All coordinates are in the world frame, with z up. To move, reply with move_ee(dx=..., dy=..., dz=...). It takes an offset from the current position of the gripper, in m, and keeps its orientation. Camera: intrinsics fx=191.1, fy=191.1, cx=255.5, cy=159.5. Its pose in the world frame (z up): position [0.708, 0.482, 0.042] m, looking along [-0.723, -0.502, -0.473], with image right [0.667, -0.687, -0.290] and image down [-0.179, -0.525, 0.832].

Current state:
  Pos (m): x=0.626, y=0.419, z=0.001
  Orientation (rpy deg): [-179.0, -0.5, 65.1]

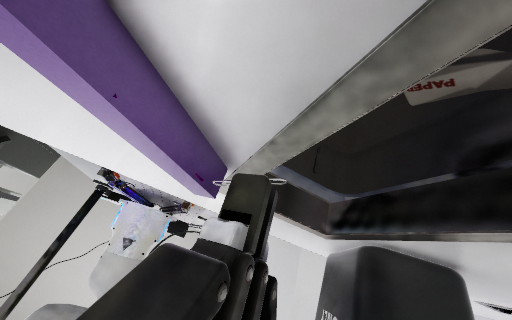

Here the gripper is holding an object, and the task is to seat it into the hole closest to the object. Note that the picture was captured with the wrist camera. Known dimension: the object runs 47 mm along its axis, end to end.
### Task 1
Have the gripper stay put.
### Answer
move_ee(dx=0.000, dy=0.000, dz=0.000)
